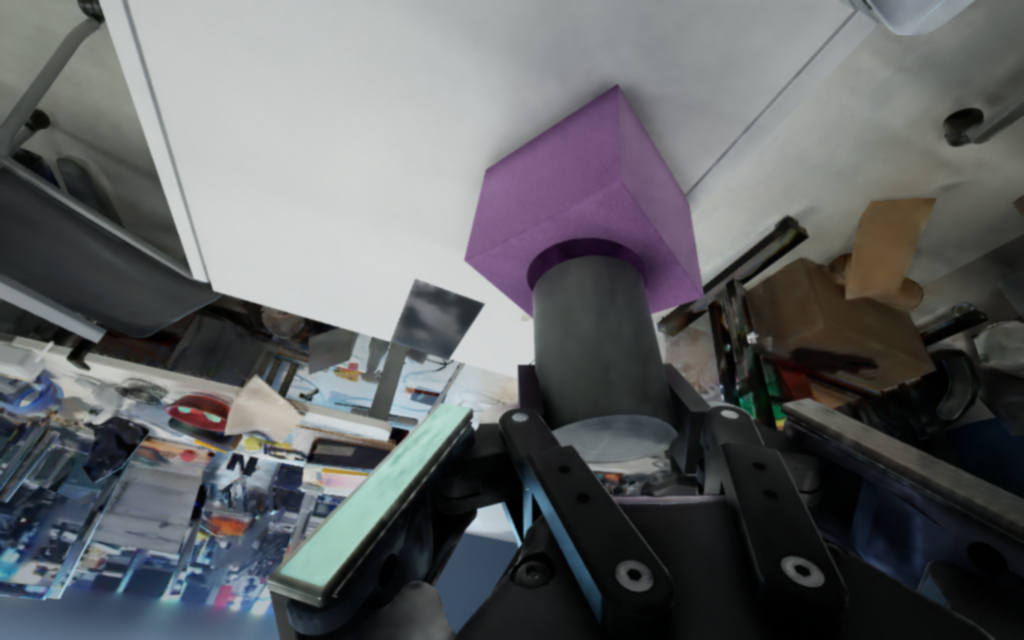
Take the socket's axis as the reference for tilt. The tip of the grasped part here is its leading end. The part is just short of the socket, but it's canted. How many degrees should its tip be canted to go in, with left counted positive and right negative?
-7°
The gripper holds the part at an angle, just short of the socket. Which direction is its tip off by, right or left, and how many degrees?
Left, 7 degrees
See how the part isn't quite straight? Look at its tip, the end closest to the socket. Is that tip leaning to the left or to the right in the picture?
Left
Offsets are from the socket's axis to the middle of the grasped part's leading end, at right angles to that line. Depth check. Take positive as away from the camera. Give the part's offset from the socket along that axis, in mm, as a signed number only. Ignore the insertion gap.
+3
